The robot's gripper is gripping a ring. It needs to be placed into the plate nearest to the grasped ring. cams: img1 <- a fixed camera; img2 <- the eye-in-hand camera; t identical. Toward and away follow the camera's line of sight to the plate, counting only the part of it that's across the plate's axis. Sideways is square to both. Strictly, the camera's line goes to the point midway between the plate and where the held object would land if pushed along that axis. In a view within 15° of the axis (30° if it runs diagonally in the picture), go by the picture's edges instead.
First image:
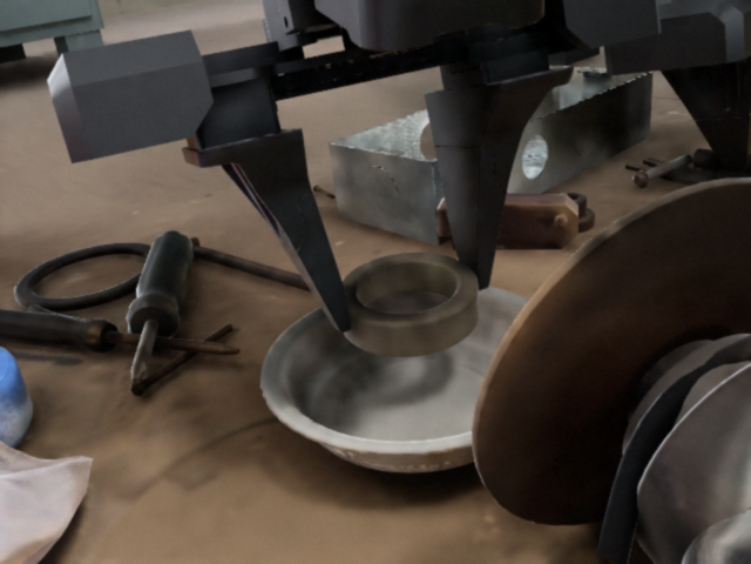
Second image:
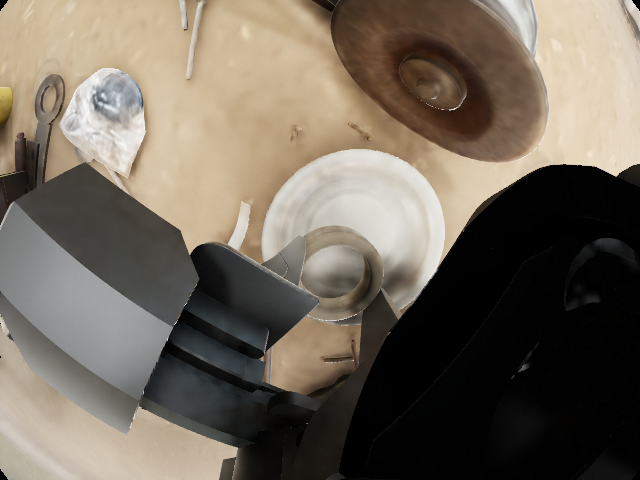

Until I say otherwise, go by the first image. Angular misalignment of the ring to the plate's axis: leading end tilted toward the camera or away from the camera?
away
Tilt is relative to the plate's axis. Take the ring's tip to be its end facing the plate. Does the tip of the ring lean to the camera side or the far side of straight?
It leans to the far side, by 4°.
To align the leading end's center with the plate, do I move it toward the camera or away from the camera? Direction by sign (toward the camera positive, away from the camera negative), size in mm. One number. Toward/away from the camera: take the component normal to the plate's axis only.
18.2
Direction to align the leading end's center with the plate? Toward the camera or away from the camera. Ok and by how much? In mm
toward, 18.2 mm
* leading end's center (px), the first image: (409, 317)
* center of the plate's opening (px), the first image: (415, 350)
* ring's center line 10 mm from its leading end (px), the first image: (407, 293)
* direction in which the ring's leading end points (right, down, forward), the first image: [0.11, 0.86, 0.50]
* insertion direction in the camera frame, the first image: [0.11, 0.89, 0.44]
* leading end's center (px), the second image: (332, 269)
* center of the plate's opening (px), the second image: (359, 248)
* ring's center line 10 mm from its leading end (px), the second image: (335, 277)
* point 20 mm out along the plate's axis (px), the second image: (368, 264)
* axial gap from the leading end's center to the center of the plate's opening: 2.6 mm
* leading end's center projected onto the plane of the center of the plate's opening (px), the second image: (331, 267)
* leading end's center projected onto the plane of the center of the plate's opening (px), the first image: (410, 324)
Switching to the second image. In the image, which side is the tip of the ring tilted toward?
Left
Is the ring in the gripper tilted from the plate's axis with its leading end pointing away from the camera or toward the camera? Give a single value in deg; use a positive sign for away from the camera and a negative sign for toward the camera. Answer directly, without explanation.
1
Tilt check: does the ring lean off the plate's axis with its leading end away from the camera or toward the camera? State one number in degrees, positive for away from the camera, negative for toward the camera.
1
